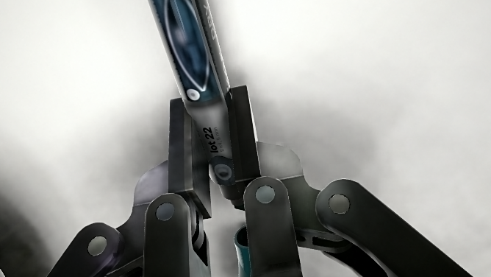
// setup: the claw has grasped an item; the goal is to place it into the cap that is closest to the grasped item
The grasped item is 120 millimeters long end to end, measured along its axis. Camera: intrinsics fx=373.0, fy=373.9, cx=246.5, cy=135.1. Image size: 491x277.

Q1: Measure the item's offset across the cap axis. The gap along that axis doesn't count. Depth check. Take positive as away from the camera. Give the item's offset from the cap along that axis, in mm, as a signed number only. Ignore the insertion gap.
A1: -2.3
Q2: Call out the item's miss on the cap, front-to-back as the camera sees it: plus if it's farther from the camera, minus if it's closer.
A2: -2.3 mm
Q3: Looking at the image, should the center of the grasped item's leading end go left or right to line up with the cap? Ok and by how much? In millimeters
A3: left, 0.6 mm
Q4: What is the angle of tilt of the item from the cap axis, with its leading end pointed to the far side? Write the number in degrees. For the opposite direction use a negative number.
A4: 11.9
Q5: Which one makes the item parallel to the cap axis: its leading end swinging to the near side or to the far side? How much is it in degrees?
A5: near side, 11.9°
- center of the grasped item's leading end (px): x=243, y=208
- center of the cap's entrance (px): x=250, y=235
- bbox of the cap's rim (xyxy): [236, 224, 265, 246]
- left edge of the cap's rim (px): x=236, y=240
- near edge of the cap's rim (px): x=253, y=245
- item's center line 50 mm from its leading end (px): x=216, y=119
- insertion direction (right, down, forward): [0.24, 0.85, 0.47]
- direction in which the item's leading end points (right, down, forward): [0.18, 0.75, 0.64]
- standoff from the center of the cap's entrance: 18.2 mm
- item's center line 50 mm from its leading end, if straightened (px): x=210, y=106
